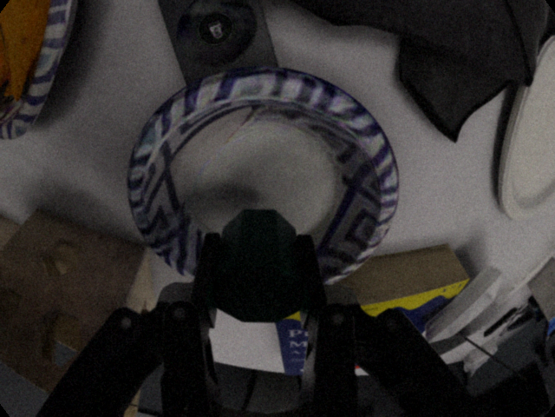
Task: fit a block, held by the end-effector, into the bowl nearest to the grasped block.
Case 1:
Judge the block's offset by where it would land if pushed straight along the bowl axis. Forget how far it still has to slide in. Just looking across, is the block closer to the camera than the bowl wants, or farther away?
farther away
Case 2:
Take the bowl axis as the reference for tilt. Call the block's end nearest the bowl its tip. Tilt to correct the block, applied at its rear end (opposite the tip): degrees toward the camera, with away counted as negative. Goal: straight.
-8°
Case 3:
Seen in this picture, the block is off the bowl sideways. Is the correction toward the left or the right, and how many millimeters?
Toward the right, 1 mm
